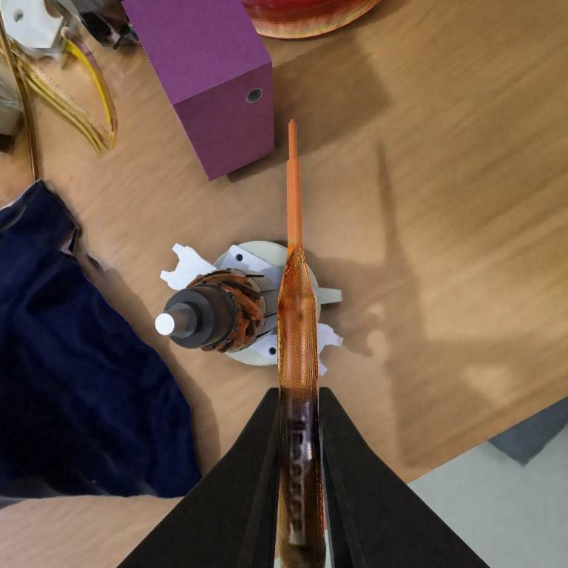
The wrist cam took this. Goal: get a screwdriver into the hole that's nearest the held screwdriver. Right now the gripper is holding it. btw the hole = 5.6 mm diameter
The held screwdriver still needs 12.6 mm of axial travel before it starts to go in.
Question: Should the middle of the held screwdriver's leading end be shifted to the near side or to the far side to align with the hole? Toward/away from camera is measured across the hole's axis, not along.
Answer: Near side

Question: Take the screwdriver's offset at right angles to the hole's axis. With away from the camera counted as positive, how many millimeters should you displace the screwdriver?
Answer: -3.4 mm

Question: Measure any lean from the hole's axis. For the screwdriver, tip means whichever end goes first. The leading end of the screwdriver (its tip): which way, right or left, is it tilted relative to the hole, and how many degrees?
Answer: Right, 25°
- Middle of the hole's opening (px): (254, 95)
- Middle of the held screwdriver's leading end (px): (292, 119)
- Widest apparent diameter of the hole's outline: 17 px
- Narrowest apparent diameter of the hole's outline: 10 px
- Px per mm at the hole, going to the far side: 1.8
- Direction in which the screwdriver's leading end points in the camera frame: [-0.02, -0.99, 0.10]
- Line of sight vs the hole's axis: 57°
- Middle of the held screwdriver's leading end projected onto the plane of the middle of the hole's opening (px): (275, 88)
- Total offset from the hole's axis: 8.1 mm
